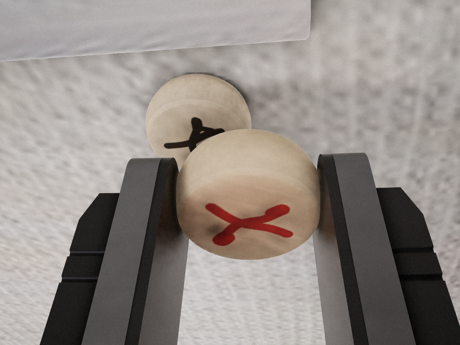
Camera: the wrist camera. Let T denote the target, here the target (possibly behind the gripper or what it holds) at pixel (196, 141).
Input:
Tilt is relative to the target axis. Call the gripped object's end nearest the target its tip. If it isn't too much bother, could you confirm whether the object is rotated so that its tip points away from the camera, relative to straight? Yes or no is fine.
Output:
Yes
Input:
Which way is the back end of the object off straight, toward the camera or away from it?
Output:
Toward the camera, by 4°.
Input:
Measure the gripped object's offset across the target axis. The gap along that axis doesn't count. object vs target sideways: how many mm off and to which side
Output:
11.1 mm, right
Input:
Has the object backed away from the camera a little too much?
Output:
No
